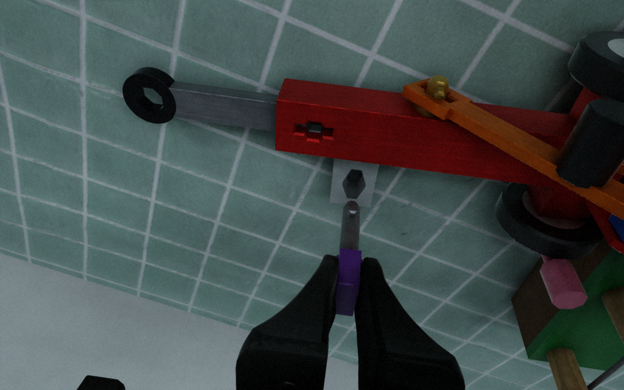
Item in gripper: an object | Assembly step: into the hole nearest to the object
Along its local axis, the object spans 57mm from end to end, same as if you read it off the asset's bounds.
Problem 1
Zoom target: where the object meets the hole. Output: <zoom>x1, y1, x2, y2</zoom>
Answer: <zoom>230, 90, 430, 290</zoom>
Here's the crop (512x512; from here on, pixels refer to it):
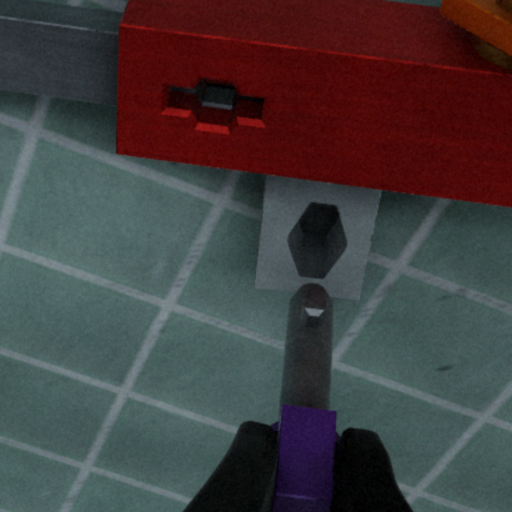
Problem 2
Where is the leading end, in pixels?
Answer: [312, 288]
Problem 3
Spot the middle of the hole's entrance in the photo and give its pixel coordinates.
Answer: [317, 241]
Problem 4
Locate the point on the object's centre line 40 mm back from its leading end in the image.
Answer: [301, 454]
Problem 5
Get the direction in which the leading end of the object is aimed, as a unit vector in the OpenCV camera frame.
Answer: [0.12, -0.70, 0.71]
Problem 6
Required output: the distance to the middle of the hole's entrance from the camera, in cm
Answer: 22.3 cm
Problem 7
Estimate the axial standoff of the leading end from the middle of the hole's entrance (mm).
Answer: 17.0 mm
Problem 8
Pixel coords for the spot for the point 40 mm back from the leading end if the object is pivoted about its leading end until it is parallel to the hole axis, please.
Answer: [302, 446]
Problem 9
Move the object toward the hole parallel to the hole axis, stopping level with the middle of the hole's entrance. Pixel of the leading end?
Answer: [316, 234]
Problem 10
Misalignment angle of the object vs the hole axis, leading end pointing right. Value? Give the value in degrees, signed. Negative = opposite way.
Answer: 0
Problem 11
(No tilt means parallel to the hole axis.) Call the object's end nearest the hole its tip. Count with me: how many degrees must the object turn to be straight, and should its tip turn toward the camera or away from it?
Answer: 3 degrees, away from the camera.
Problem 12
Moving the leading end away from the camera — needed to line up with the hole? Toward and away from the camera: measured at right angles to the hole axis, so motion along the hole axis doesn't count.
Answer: Yes
